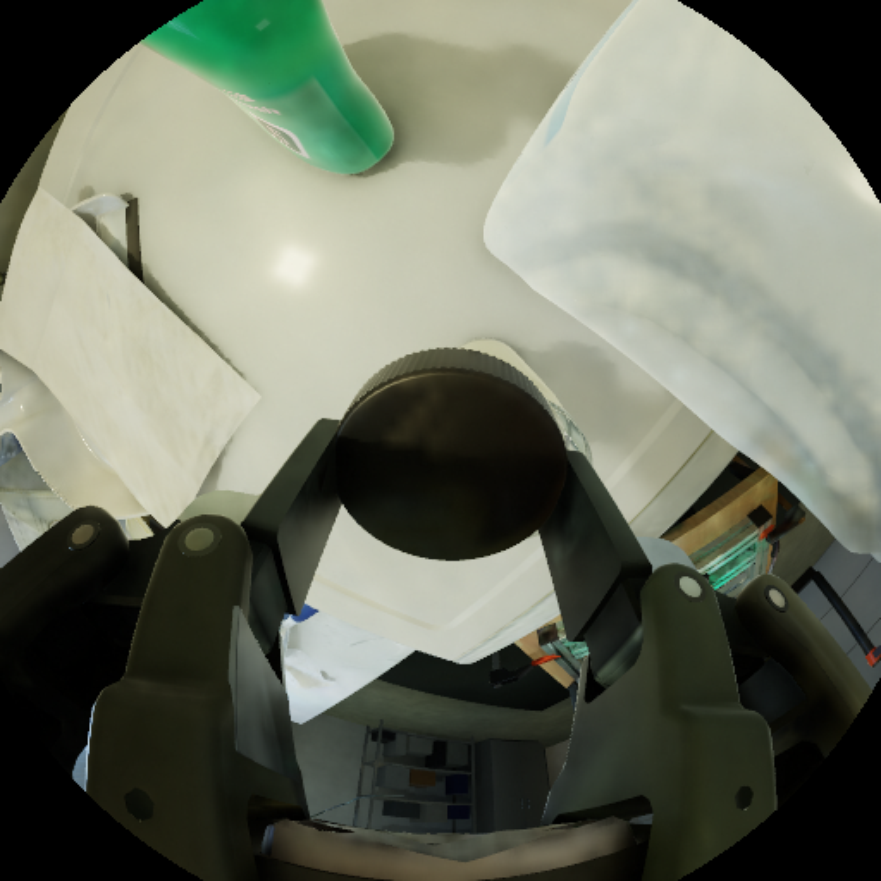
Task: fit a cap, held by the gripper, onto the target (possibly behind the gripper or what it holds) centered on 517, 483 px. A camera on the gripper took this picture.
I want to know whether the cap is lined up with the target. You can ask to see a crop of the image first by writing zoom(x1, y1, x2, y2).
zoom(170, 170, 690, 690)
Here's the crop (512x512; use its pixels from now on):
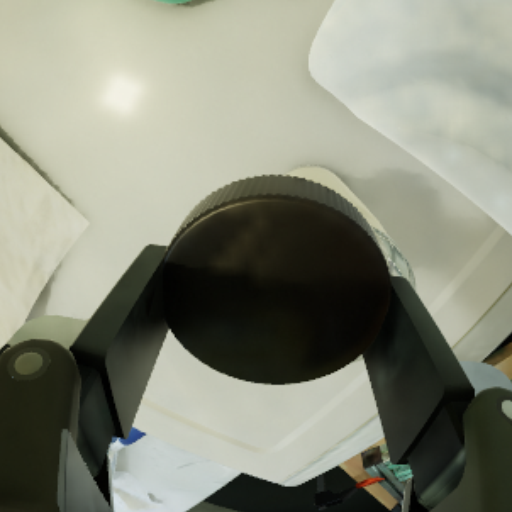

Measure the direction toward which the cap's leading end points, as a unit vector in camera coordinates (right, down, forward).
[0.05, -0.52, 0.85]

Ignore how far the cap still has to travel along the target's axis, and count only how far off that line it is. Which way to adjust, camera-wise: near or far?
Far.

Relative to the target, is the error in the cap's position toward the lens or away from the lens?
Toward the lens

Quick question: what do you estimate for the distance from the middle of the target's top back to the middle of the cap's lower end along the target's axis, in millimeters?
6.8

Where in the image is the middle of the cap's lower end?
[275, 277]

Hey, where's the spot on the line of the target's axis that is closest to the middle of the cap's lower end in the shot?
[346, 322]

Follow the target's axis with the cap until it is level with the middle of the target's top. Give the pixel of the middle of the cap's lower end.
[275, 265]

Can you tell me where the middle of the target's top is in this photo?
[342, 308]

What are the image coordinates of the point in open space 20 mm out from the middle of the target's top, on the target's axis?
[356, 354]

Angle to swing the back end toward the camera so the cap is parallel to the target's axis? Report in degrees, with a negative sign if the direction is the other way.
5

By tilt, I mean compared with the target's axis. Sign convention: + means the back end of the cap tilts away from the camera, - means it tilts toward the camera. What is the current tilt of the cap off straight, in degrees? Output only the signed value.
+5

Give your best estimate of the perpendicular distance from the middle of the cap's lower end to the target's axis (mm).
23.2
